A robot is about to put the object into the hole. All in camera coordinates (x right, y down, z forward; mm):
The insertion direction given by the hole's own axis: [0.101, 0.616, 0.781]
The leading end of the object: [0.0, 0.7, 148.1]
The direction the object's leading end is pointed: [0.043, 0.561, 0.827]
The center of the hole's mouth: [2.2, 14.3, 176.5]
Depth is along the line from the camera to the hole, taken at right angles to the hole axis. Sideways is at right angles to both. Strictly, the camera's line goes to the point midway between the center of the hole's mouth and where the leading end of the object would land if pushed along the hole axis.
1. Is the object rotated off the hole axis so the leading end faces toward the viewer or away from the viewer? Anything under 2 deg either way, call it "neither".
Away

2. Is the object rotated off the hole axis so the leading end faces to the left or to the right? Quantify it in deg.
Left, 3 deg

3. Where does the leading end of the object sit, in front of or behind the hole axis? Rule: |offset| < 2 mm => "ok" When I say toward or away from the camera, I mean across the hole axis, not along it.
In front
